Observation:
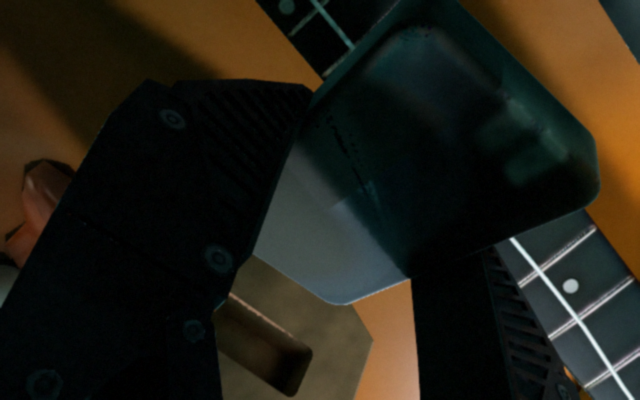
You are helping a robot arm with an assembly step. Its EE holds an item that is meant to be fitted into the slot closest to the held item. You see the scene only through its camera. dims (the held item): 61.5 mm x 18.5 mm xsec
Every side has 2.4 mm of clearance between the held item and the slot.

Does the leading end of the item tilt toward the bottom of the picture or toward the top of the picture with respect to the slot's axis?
up
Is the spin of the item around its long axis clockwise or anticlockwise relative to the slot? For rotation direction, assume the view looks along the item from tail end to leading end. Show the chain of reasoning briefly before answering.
Across its leading end, its midline runs from [220, 209] to [336, 287]
Matched to the slot, that would run from [225, 203] to [334, 294]
So it's rolled about 7° anticlockwise
Answer: anticlockwise
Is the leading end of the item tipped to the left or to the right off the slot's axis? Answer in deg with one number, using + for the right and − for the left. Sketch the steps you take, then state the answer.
Leading end at [281, 250]
50 mm back along its center line: [363, 195]
If it were straight, that would be at [350, 176]
The difference has a component of 14.1 px to the right
At about 3.0 px/mm, that's 14.1 / 3.0 = 4.7 mm
Its tail end leans asin(4.7 / 50) = 5° that way, so its leading end points to the left
Answer: -5
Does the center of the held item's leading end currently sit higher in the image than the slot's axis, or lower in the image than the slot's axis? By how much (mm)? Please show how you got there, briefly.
Leading end at [281, 250], slot at [239, 330]
Gap along the axis ≈ 35.9 mm
Pushed straight in, it lands at [246, 287]
Its miss has a component of 43.6 px toward the top of the picture
Scale that way ≈ 2.26 px/mm
Offset = 43.6 / 2.26 = 19.3 mm
Answer: 19.3 mm higher
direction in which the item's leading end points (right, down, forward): [-0.55, 0.41, 0.73]
